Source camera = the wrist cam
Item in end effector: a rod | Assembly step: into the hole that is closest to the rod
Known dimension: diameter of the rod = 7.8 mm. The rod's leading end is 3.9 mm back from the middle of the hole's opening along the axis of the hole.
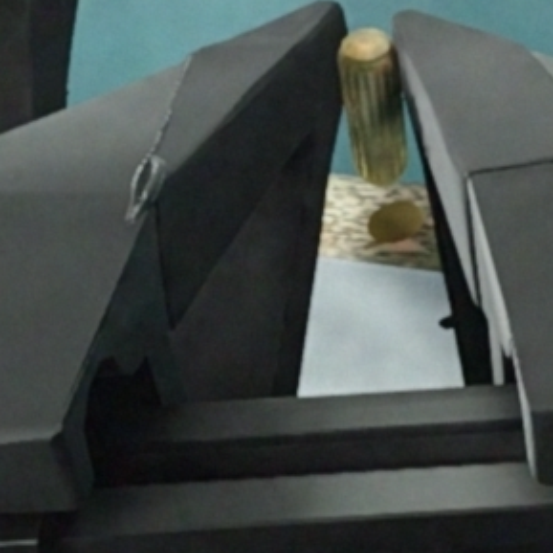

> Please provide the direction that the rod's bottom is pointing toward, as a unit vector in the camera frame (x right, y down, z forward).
[0.08, 0.72, 0.68]

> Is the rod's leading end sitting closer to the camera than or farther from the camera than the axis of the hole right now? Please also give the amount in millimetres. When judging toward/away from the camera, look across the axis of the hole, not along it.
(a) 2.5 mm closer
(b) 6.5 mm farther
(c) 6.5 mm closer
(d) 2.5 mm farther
b

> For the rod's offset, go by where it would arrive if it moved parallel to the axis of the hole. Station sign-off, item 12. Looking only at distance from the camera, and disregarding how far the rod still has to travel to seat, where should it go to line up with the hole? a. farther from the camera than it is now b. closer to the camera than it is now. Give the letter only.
b

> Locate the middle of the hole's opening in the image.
(395,222)

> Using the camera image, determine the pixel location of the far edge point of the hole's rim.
(388,203)

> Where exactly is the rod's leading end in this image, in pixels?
(382,171)

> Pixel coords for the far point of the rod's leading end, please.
(376,153)

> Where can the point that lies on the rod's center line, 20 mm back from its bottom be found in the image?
(369,69)

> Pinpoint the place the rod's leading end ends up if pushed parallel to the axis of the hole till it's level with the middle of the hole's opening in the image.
(389,191)

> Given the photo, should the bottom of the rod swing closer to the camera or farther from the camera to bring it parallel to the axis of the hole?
Closer

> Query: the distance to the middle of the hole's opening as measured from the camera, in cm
16.0 cm

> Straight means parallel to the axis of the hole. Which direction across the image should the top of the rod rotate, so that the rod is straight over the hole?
Left

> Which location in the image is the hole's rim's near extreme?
(401,241)

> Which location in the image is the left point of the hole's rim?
(367,231)
